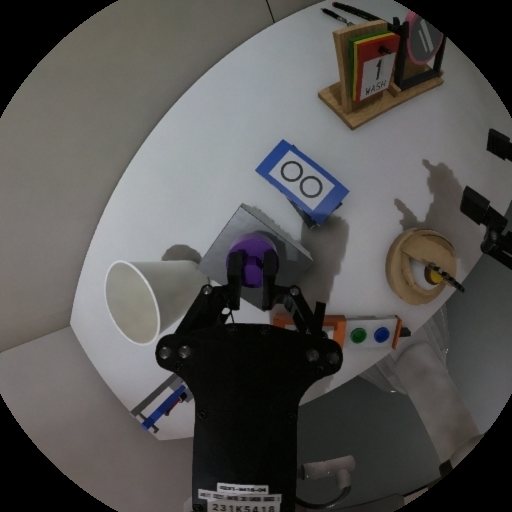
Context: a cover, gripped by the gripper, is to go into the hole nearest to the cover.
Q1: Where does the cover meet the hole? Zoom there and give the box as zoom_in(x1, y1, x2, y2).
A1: zoom_in(140, 170, 310, 340)
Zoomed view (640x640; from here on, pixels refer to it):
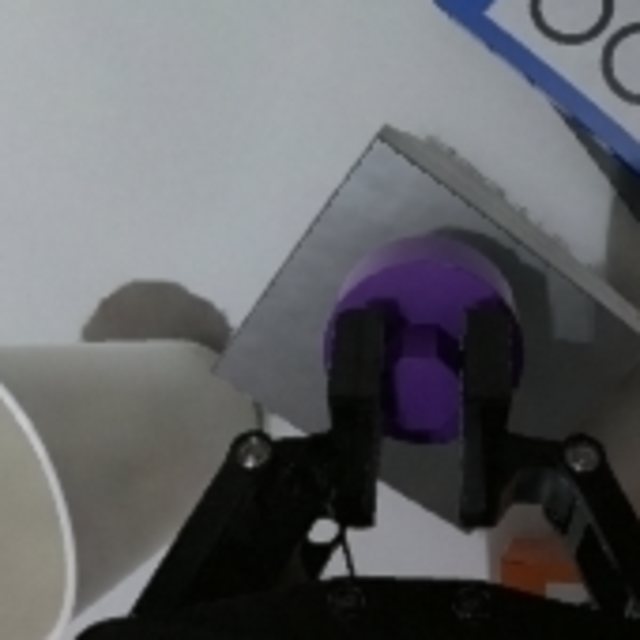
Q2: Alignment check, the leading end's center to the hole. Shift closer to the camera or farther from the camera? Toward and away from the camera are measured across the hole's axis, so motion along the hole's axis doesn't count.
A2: Farther
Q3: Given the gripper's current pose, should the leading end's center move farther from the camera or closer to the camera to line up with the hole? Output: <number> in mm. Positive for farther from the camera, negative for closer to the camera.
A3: 26.2
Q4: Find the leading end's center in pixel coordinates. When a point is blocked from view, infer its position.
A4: x=425, y=322
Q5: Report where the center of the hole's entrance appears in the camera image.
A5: x=422, y=377
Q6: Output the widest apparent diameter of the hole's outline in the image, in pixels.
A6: 160 px
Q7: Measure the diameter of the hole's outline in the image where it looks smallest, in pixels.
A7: 142 px
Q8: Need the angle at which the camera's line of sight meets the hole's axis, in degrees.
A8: 27°
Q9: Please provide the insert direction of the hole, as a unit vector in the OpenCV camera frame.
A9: [0.02, -0.39, 0.92]
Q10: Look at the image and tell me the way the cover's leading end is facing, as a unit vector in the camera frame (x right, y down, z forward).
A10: [0.01, -0.38, 0.93]
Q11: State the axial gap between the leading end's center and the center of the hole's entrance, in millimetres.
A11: 26.0 mm
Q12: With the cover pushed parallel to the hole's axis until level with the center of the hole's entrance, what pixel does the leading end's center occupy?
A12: x=429, y=281
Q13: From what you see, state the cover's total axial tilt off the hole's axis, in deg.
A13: 1°
